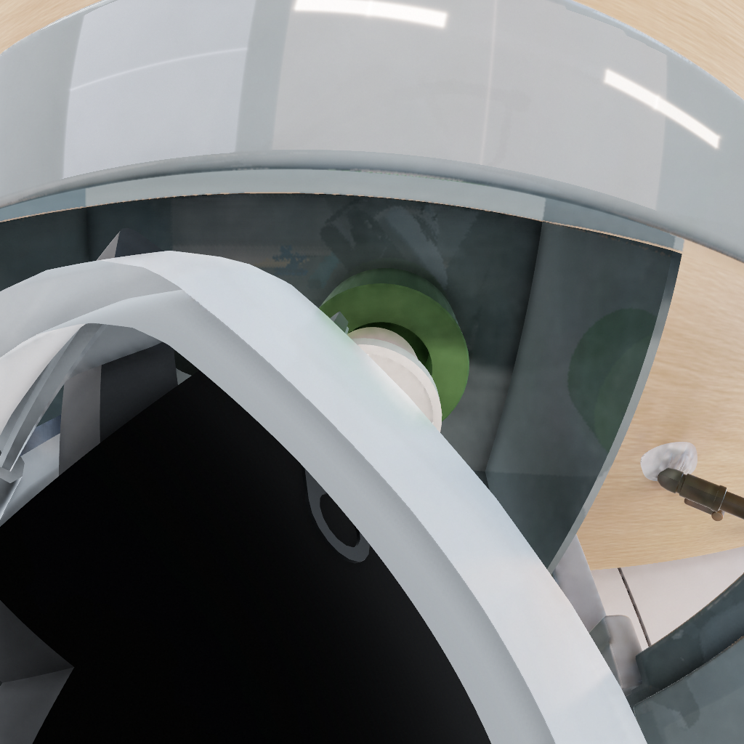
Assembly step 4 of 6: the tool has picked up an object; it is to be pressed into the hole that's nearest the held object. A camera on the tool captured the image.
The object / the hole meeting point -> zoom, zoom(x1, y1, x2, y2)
zoom(290, 210, 530, 450)
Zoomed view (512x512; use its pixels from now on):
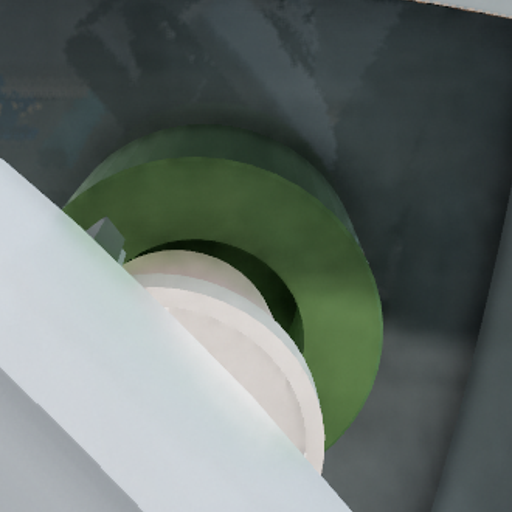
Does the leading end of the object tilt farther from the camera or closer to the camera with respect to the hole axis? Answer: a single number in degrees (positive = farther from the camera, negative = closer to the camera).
+5
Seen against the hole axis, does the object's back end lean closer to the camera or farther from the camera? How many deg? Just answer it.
closer, 5°
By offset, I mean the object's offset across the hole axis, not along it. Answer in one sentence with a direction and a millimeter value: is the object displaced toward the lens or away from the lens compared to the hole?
It is displaced 2.6 mm toward the lens.
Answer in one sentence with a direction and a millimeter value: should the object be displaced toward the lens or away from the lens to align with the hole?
It should be displaced 2.6 mm away from the lens.
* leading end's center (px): (177, 346)
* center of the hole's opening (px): (196, 342)
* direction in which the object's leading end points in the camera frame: [0.08, -0.34, 0.94]
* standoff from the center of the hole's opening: 9.5 mm
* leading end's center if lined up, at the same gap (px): (194, 359)
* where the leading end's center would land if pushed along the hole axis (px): (181, 329)
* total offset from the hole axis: 4.8 mm
